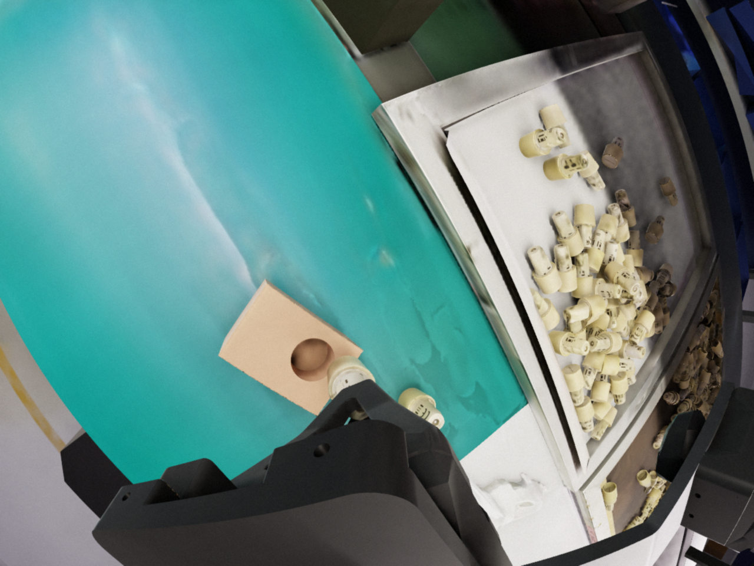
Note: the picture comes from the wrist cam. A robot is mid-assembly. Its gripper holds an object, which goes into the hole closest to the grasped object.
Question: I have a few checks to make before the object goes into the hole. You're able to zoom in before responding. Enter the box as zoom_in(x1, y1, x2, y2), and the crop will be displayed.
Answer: zoom_in(280, 280, 450, 450)
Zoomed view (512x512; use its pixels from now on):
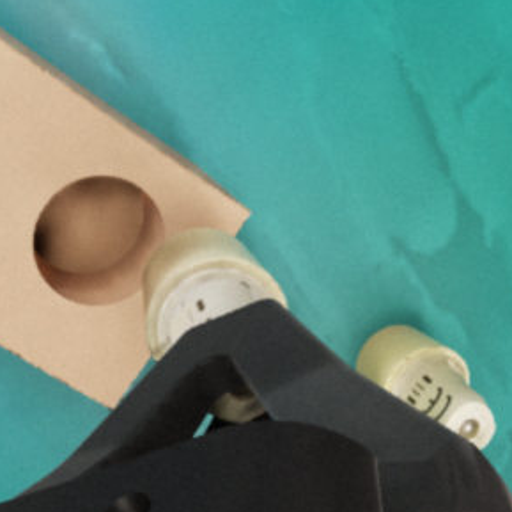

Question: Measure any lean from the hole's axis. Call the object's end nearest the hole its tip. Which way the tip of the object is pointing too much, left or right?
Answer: It points too much to the right.

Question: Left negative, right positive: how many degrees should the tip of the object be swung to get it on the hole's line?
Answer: -5.7°

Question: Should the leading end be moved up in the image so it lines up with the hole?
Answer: yes

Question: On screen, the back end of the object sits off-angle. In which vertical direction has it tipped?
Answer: Down

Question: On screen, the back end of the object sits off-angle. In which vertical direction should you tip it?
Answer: Up
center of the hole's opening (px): [99, 241]
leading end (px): [199, 282]
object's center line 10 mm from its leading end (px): [208, 303]
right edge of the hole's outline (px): [166, 237]
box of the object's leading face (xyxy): [141, 226, 256, 335]
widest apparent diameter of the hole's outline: 135 px
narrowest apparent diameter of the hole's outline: 127 px
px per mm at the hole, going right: 5.6
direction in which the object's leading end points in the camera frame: [-0.23, -0.11, 0.97]
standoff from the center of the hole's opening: 10.5 mm
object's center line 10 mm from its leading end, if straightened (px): [214, 301]
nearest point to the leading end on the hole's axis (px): [109, 259]
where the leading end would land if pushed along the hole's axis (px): [185, 264]
